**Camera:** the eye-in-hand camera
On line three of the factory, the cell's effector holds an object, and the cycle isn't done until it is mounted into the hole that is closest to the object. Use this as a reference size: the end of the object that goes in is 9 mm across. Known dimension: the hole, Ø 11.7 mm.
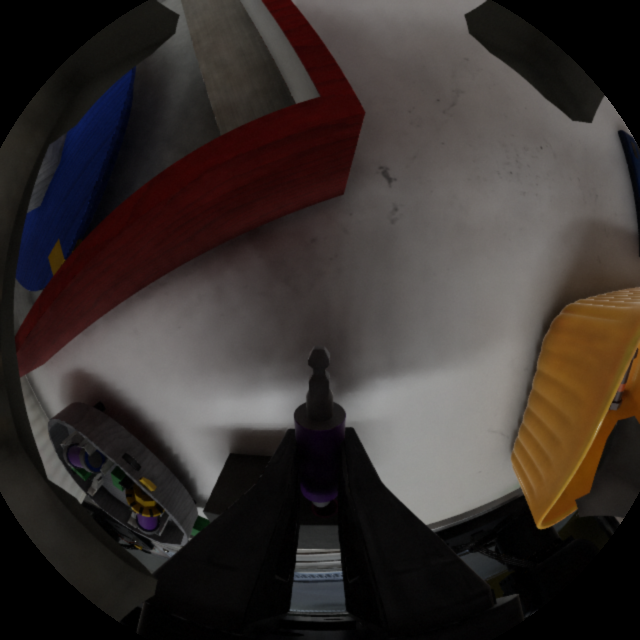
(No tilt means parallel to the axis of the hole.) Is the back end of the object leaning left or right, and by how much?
Right, 3.3°
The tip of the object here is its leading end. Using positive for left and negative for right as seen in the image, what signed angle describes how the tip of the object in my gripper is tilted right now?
3.3°
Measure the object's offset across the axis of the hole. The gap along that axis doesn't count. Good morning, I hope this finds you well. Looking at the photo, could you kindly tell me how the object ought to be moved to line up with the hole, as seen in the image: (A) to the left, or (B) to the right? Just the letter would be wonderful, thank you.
B
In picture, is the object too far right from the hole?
No
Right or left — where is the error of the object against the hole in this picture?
Left
